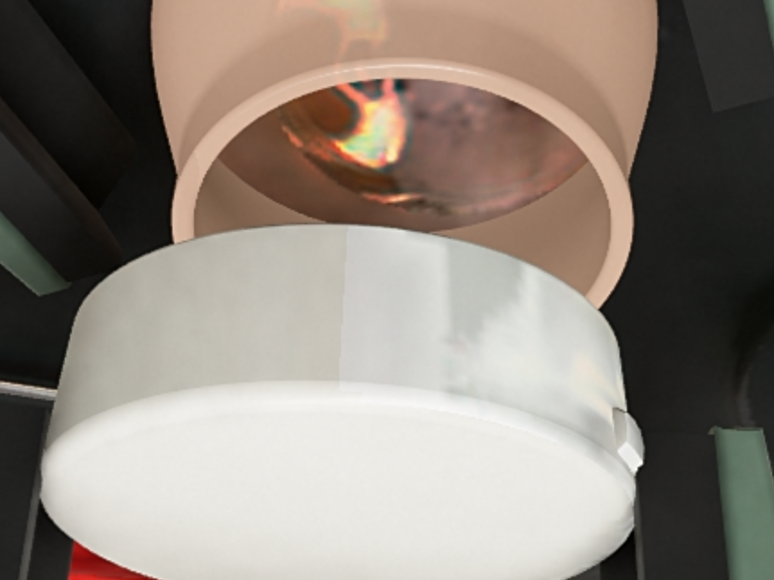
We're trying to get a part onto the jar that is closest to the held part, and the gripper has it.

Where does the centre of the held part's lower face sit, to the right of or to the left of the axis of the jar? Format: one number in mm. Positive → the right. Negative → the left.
-5.5
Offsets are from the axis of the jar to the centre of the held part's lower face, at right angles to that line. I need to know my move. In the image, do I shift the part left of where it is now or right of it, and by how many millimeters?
Right of it, 5.5 mm
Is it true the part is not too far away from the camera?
No
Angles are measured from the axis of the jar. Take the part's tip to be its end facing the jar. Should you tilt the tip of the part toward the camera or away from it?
away
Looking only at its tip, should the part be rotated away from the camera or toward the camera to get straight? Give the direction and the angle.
Away from the camera, 13°
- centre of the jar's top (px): [401, 244]
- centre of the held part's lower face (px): [346, 363]
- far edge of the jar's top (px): [394, 389]
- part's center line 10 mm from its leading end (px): [341, 452]
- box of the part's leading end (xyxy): [72, 219, 618, 465]
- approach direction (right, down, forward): [0.02, -0.72, 0.69]
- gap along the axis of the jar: 12.2 mm
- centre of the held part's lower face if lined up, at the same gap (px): [400, 330]
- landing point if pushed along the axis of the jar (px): [350, 278]
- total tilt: 13°
